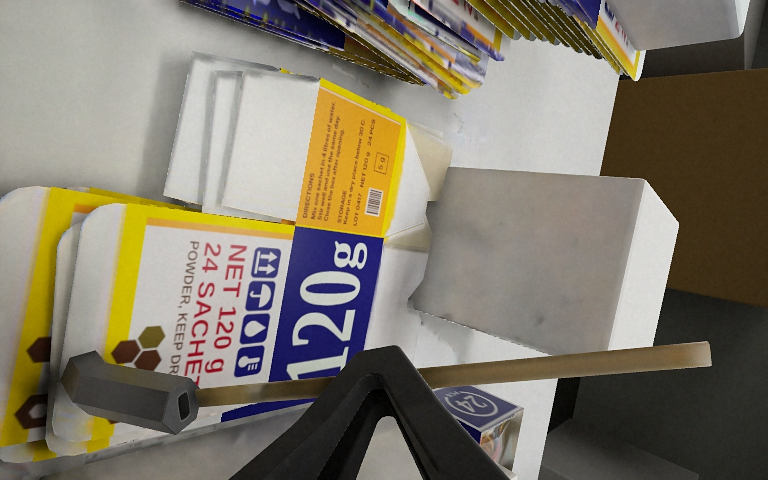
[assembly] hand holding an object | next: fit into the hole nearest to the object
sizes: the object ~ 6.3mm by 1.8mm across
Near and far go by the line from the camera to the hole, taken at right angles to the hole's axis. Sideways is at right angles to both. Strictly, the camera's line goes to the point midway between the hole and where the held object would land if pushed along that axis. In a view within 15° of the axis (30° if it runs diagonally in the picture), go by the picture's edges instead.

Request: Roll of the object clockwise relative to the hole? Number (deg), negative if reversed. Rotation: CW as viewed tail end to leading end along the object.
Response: 1
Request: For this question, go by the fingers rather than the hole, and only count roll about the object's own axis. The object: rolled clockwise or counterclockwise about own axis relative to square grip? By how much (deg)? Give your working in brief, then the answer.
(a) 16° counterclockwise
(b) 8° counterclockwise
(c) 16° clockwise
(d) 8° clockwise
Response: Across its leading end, its midline runs from (196, 389) to (201, 406)
Square in the fingers, that would run from (194, 391) to (202, 404)
So it's rolled about 16° clockwise
=> c
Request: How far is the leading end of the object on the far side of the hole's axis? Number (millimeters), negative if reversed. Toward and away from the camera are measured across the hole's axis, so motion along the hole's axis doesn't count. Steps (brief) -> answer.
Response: Leading end at (198, 398), hole at (184, 406)
Gap along the axis ≈ 2.3 mm
Pushed straight in, it lands at (193, 397)
Its miss has a component of 5.8 px away from the camera
Scale that way ≈ 2.01 px/mm
Offset = 5.8 / 2.01 = 2.9 mm
=> 2.9
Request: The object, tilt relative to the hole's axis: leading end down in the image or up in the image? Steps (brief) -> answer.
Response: Leading end at (198, 398)
50 mm back along its center line: (336, 386)
If it were straight, that would be at (334, 424)
The difference has a component of 38.1 px up in the image
At about 3.55 px/mm, that's 38.1 / 3.55 = 10.7 mm
Its tail end leans asin(10.7 / 50) = 12° that way, so its leading end points down in the image
=> down
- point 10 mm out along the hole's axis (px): (208, 411)
